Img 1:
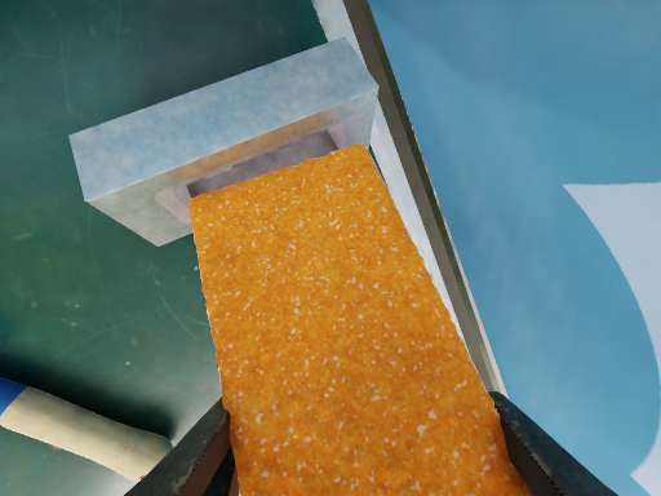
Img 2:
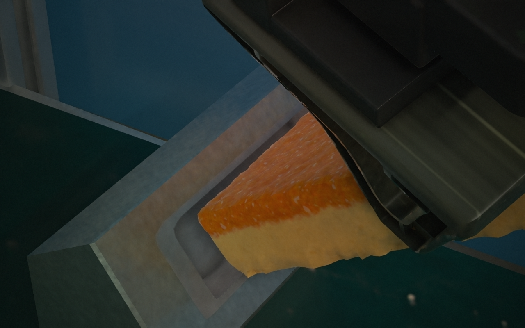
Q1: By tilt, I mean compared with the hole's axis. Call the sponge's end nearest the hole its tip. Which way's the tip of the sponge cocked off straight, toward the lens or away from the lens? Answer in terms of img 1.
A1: Away

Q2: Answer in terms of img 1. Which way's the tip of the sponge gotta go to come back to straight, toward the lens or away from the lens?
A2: Toward

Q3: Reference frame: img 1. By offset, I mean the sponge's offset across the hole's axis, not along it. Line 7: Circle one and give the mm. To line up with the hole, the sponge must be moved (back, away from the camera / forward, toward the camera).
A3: Back, away from the camera, 2 mm

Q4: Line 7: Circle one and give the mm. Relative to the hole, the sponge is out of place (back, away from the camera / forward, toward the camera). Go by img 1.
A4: Forward, toward the camera, 2 mm

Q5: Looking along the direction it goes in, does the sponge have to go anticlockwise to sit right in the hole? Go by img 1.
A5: No

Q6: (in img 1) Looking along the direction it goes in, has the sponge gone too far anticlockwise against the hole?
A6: Yes

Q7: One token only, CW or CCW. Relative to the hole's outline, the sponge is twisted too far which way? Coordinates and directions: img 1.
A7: CCW

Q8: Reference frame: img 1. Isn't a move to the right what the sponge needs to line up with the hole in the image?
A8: No

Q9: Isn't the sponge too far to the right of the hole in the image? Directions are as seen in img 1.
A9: Yes

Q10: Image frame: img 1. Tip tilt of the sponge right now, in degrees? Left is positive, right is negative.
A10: -6°
